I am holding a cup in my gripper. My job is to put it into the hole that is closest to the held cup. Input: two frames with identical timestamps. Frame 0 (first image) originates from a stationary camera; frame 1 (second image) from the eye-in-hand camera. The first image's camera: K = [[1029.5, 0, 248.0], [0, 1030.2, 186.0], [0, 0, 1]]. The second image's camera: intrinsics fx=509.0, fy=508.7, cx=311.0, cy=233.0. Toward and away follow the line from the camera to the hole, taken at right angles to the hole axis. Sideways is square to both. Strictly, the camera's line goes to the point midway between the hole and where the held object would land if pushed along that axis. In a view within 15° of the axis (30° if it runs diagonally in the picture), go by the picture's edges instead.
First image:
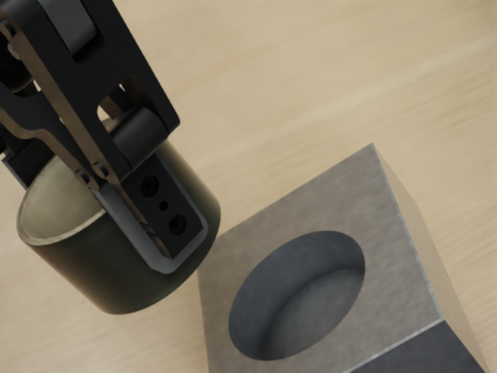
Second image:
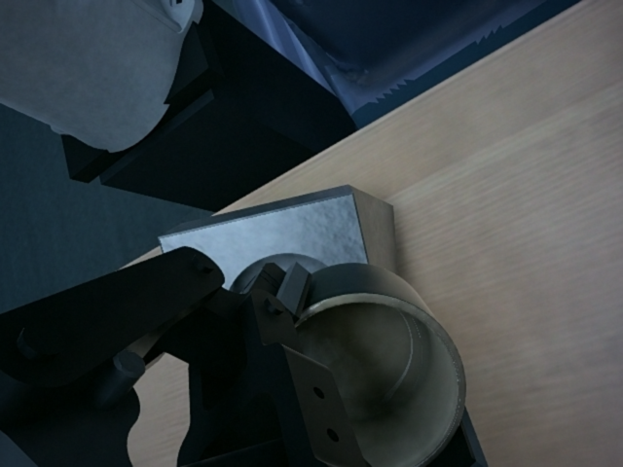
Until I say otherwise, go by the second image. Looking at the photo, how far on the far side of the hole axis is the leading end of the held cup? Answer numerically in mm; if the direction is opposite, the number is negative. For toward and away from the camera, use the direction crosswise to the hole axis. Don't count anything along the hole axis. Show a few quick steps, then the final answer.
The second image: leading end at (352, 340), hole at (288, 317)
The first image: leading end at (155, 249), hole at (294, 293)
Let g be the gap along the axis, d the offset away from the second image's camera, and s the offset to the right in the second image
s ≈ 24.6 mm
In the second image it looks 4.3 mm out along the axis: 0.34 g + 0.93 d - 0.15 s = 4.3
In the first image it looks 42.3 mm out along the axis: 0.79 g + 0.52 d + 0.32 s = 42.3
Solving: g = 49.9 mm, d = -9.7 mm
=> -9.7
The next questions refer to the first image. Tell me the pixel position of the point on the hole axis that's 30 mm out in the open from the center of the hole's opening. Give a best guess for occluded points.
(249, 241)
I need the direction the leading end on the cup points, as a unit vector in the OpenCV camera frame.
[0.55, 0.65, 0.53]
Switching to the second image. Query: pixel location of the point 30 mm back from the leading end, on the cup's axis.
(358, 379)
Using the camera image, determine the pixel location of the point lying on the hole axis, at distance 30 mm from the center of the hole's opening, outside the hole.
(284, 343)
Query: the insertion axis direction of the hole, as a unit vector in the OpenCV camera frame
[0.01, -0.18, 0.98]
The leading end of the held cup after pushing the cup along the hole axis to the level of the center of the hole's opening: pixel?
(344, 297)
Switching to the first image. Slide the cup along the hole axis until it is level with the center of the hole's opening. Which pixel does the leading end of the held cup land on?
(236, 333)
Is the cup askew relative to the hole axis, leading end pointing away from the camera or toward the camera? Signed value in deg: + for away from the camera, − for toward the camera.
0
